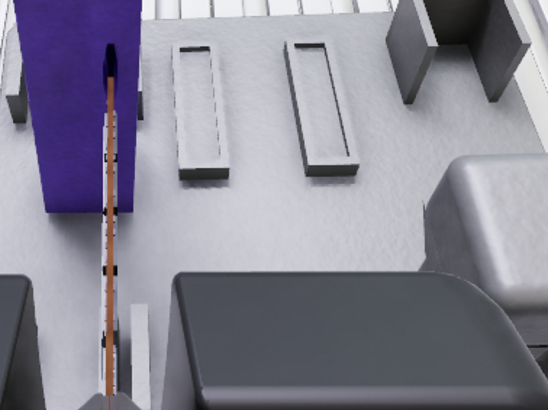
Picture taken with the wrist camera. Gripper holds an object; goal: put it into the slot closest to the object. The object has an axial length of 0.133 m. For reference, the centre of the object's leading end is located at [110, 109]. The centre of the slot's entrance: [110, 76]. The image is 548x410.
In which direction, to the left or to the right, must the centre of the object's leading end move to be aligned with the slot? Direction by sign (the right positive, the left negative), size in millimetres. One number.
0
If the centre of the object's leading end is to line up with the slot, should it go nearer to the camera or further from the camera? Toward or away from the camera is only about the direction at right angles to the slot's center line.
Further
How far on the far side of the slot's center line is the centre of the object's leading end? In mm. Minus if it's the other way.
-4
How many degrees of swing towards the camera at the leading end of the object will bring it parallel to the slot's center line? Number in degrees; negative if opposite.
0
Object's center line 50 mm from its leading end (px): [110, 307]
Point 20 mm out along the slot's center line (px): [110, 141]
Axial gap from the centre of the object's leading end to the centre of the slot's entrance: 13 mm
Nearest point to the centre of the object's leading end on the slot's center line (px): [110, 117]
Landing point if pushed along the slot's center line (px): [111, 68]
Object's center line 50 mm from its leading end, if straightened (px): [110, 307]
